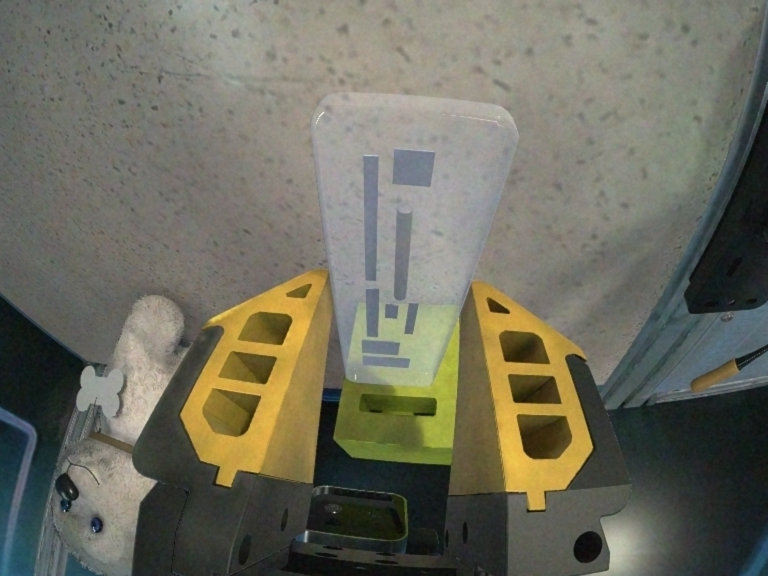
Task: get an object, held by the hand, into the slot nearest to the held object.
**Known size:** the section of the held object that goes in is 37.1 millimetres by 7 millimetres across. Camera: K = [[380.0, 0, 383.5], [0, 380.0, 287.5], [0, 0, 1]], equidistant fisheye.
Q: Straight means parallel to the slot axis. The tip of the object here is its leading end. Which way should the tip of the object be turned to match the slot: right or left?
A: Right
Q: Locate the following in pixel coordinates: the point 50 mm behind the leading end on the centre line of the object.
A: (395, 321)
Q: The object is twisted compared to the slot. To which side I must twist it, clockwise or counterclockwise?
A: Clockwise
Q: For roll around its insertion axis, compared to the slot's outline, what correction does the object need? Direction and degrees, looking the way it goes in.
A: Clockwise 3°
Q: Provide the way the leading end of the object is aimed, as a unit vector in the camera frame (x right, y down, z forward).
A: [-0.02, 0.57, 0.82]
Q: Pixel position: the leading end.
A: (389, 378)
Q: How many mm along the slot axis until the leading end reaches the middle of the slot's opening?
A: 36.7 mm
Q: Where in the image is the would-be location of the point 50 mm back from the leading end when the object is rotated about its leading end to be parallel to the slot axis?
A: (372, 318)
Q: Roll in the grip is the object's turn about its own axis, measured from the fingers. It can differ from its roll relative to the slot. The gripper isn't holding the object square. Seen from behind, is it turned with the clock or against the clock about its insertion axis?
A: It's turned against the clock.
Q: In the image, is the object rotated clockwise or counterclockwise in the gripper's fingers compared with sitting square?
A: counterclockwise
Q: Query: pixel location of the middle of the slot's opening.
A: (397, 405)
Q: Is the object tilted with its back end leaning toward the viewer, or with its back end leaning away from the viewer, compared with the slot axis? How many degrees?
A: toward, 4 degrees
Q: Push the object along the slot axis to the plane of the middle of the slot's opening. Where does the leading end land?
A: (397, 405)
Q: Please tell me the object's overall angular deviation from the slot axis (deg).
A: 8 degrees
